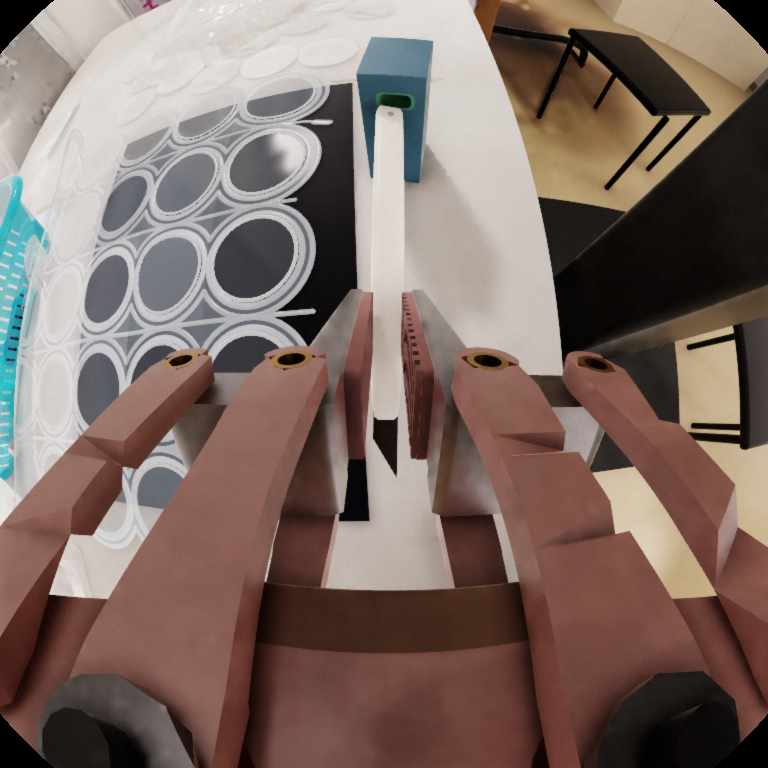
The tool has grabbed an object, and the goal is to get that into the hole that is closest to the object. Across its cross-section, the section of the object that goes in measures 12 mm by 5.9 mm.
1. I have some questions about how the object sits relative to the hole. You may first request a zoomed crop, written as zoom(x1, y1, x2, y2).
zoom(350, 70, 450, 170)
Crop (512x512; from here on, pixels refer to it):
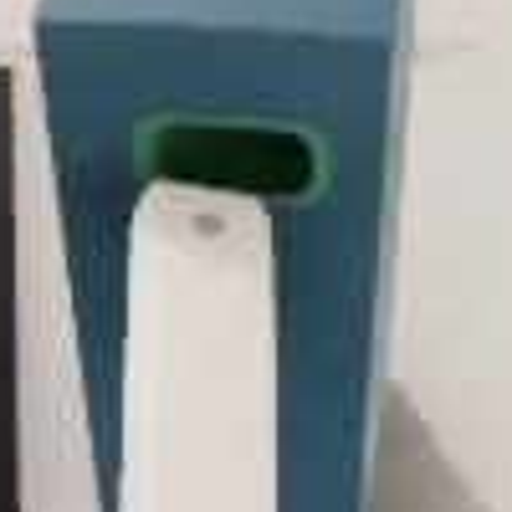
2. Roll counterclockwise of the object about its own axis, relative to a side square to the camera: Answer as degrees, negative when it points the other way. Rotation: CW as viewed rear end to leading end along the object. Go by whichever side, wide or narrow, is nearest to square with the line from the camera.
-13.0
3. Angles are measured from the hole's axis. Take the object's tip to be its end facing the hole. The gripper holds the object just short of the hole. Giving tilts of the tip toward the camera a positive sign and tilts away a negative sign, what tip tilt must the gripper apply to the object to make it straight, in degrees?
+2.7°
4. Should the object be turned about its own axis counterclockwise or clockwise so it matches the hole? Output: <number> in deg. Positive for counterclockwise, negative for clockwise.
15.1
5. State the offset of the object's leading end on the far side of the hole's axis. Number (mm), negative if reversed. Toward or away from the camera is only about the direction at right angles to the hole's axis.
2.9
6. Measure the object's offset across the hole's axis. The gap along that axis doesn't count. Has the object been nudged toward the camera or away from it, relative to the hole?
Away from it
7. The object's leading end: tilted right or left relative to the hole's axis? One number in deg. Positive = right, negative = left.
-8.0
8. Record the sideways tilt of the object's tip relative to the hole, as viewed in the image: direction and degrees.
Left, 8.0°
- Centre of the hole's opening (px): [231, 159]
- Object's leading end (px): [202, 200]
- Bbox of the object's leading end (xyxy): [141, 174, 263, 225]
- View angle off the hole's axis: 40.4°
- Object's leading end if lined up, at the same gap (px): [225, 182]
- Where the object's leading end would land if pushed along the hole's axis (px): [207, 177]
